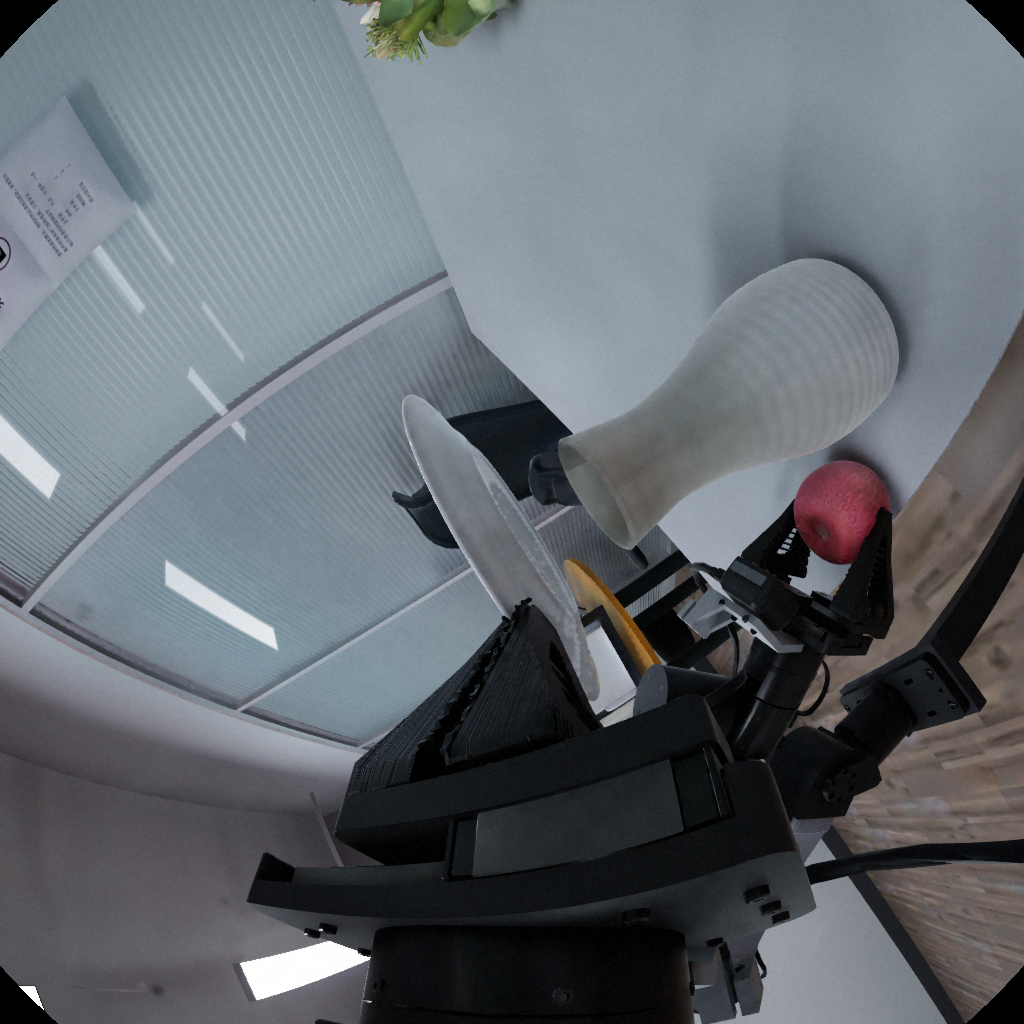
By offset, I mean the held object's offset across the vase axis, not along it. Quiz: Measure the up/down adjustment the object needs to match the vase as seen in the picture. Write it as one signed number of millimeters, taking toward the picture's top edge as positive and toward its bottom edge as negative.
-3 mm

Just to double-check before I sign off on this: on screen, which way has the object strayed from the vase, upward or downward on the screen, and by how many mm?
Upward, 3 mm

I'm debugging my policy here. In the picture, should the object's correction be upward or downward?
Downward

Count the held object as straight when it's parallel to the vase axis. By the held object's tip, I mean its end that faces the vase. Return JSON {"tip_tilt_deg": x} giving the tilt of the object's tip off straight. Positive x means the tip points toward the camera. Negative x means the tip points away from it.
{"tip_tilt_deg": 10}
